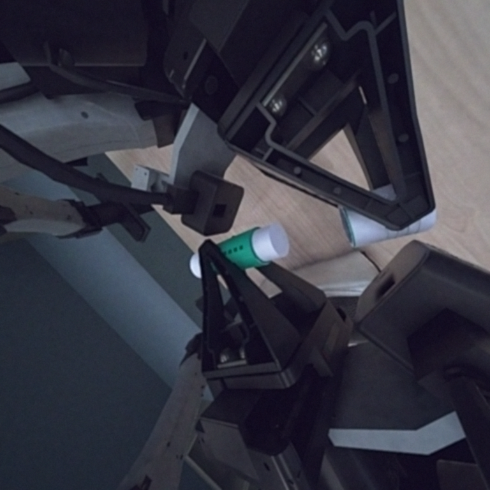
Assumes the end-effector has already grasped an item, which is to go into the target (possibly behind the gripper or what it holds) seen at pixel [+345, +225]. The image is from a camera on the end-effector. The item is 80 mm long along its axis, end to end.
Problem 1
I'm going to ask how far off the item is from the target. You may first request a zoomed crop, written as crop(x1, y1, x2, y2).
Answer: crop(200, 110, 410, 320)
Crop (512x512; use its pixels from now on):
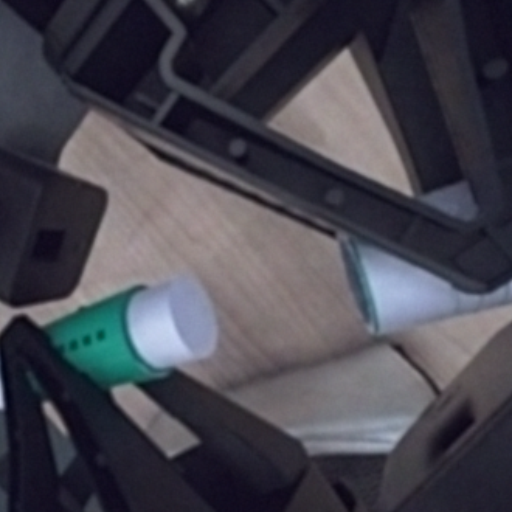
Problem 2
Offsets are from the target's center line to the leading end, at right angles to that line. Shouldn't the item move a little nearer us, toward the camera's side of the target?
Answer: No
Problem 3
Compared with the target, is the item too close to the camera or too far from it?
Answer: Too close
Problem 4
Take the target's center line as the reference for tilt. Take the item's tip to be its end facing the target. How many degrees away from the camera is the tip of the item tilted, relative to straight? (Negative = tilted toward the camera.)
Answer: -15°
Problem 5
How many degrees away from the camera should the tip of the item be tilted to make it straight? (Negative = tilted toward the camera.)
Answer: 15°
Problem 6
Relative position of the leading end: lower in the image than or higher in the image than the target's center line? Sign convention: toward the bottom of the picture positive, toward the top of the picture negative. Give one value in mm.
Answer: -2.7
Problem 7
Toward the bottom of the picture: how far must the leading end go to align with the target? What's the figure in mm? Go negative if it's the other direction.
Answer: 2.7
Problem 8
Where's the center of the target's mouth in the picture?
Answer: (354, 280)
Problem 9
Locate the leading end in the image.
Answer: (194, 315)
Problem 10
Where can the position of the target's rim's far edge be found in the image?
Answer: (349, 281)
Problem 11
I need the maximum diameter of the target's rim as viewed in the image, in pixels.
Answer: 99
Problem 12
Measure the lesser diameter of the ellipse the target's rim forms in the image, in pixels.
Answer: 13
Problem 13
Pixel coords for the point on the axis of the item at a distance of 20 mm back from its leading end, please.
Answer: (130, 336)
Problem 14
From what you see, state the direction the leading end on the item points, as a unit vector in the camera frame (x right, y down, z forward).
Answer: [0.72, -0.26, -0.65]
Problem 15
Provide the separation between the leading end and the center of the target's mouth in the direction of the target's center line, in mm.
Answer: 33.2
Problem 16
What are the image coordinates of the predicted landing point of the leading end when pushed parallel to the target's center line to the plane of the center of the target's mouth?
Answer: (356, 266)
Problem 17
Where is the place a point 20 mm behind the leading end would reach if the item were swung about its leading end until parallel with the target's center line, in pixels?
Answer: (119, 337)
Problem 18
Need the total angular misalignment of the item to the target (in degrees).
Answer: 15
